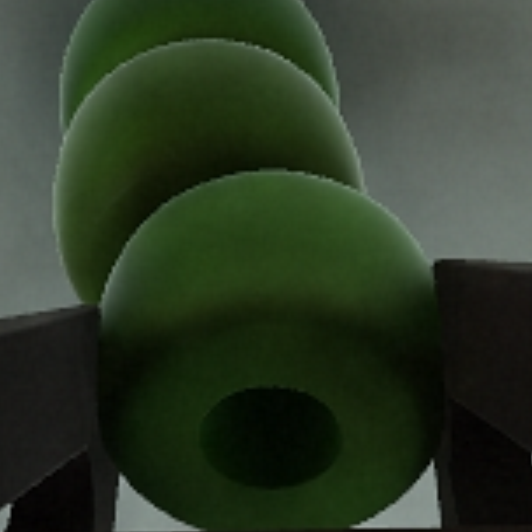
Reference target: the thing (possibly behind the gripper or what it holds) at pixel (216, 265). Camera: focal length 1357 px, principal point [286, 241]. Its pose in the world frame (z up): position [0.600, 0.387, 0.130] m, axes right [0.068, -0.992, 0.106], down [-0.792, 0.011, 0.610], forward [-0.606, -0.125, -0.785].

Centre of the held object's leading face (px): [273, 286]
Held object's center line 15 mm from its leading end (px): [271, 407]
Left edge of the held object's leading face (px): [124, 295]
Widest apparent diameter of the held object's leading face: 301 px
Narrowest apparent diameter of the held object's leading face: 235 px
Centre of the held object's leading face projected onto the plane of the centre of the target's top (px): [269, 260]
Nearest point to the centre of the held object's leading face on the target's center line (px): [219, 290]
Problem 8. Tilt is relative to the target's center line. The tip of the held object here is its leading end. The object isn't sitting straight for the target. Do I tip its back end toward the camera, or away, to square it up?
Away
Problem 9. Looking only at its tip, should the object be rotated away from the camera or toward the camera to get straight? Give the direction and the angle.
Toward the camera, 2°
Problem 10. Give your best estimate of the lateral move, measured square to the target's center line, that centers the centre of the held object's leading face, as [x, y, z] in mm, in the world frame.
[-0.4, 4.7, 0.0]
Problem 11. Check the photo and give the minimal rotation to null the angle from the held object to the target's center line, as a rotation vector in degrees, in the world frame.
[6, -1, 0]
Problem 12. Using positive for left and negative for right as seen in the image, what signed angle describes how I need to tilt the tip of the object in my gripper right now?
6°
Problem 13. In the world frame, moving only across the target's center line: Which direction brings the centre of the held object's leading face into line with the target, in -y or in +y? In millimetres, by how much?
+y, 4.7 mm
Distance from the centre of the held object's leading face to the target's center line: 4.7 mm
